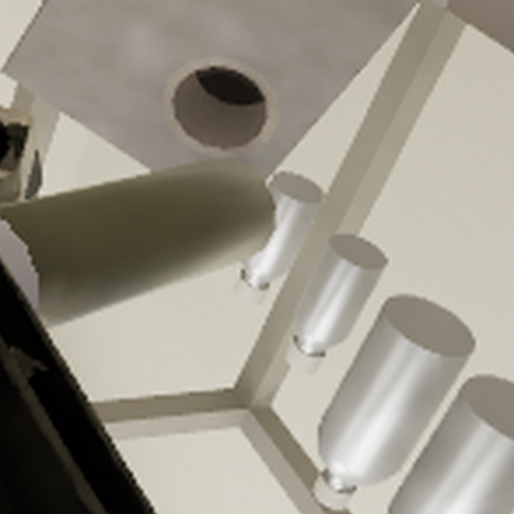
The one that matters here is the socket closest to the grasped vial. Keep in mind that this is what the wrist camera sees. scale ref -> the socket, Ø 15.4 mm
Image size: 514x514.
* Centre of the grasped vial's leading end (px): (228, 208)
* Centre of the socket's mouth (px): (219, 108)
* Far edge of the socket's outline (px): (204, 145)
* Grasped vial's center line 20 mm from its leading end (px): (154, 229)
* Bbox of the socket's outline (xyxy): [172, 67, 267, 148]
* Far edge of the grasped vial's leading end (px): (206, 250)
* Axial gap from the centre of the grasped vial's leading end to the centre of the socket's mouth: 35 mm
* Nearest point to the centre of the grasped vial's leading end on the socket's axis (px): (172, 211)
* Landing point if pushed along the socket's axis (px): (268, 103)
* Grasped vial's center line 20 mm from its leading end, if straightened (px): (199, 285)
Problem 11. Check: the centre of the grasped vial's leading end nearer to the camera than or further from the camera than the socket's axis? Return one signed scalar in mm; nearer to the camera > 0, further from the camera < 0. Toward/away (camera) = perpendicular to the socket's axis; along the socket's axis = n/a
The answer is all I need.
4
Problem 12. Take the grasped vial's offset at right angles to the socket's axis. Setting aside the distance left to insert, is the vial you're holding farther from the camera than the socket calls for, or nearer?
Nearer
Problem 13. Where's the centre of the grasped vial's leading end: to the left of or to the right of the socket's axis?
Right
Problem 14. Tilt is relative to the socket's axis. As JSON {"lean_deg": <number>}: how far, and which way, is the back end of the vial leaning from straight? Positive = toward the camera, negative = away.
{"lean_deg": 11.8}
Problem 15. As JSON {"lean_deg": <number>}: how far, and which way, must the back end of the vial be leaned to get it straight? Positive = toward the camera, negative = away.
{"lean_deg": -11.8}
